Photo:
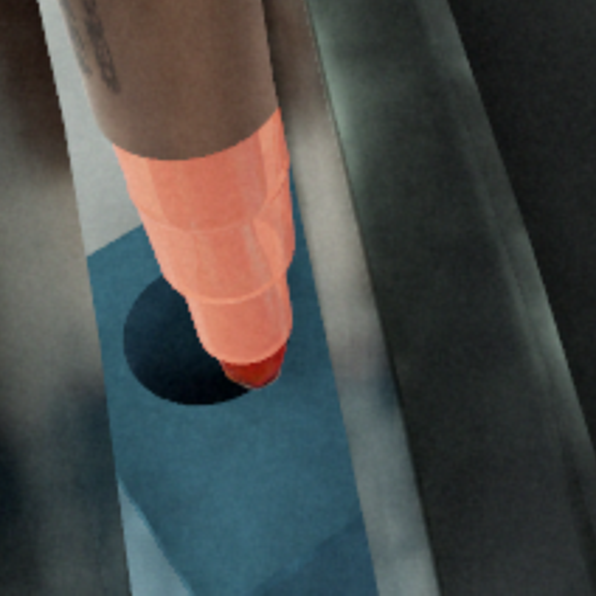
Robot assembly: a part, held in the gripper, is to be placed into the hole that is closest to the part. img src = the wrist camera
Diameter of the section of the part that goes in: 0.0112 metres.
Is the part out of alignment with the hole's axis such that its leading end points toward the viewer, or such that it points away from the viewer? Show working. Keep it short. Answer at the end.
If it were straight, the part would be seen about 32° from end-on
It's seen about 37° from end-on
Its back end leans 37 - 32 = 5° away from the viewer, so its leading end points toward the viewer
Answer: Toward
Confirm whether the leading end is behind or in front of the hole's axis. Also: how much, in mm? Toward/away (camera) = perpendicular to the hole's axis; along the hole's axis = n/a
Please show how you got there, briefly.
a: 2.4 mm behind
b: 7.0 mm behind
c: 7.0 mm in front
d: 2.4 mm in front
Leading end at (260,379), hole at (206,329)
Gap along the axis ≈ 3.1 mm
Pushed straight in, it lands at (267,403)
Its miss has a component of 87.8 px toward the viewer
Scale that way ≈ 12.62 px/mm
Offset = 87.8 / 12.62 = 7.0 mm
Answer: c
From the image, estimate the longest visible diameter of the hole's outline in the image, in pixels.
170 px
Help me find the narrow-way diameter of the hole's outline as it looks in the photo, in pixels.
143 px
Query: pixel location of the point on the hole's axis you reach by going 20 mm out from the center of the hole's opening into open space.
(154,150)
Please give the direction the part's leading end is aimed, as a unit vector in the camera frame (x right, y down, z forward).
[0.16, 0.75, 0.64]
